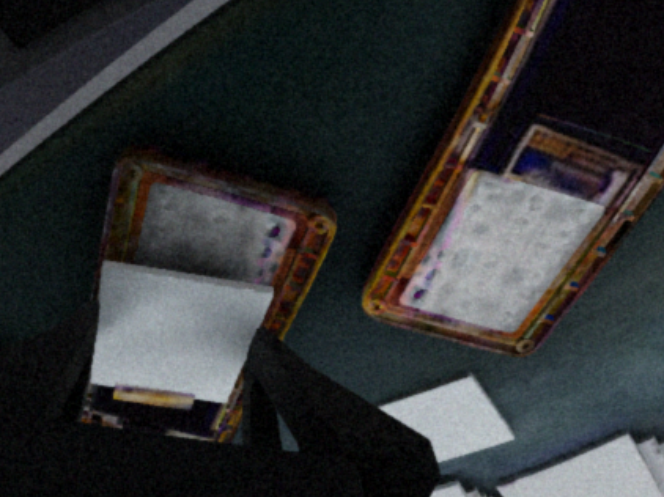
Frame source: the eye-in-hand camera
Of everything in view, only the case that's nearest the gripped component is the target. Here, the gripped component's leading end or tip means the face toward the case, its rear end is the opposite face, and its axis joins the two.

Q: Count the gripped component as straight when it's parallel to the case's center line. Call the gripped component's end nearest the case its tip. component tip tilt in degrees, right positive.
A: -5

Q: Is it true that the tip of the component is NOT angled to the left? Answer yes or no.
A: no

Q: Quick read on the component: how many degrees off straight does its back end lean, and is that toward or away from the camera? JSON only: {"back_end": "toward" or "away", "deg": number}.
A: {"back_end": "away", "deg": 6}

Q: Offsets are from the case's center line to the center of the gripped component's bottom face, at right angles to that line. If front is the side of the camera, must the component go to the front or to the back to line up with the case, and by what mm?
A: To the back, 11 mm.

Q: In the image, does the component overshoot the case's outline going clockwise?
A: No.

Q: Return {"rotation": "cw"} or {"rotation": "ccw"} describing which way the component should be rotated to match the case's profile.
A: {"rotation": "cw"}

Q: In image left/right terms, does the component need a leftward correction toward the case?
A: No
